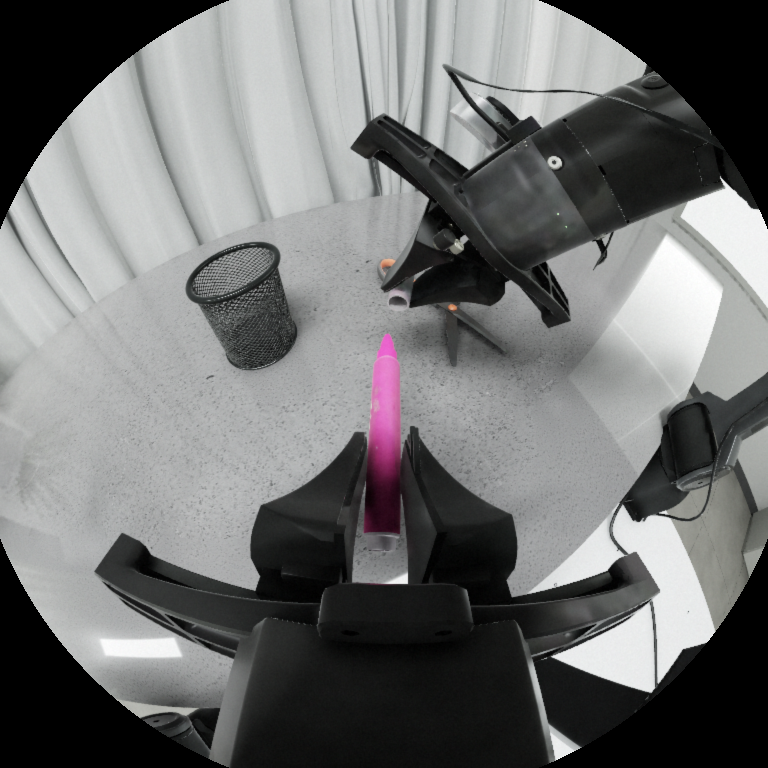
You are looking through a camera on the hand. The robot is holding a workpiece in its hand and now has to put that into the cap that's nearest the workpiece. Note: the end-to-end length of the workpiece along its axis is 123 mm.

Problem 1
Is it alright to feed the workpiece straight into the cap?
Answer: Not yet. Tilt the workpiece's back end 8° to the left and 8° away from the viewer, pivoting on its leading end. Move the workpiece 0.002 m to the right and 0.005 m toward the viewer. Then slide it straight in.
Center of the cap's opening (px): (397, 303)
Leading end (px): (387, 334)
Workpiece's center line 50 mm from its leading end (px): (385, 401)
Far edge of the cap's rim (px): (396, 309)
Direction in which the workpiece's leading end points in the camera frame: [0.03, -0.80, 0.61]
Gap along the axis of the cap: 0.025 m
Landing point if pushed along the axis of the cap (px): (393, 307)
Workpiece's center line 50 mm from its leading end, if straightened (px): (371, 405)
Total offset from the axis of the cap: 0.005 m
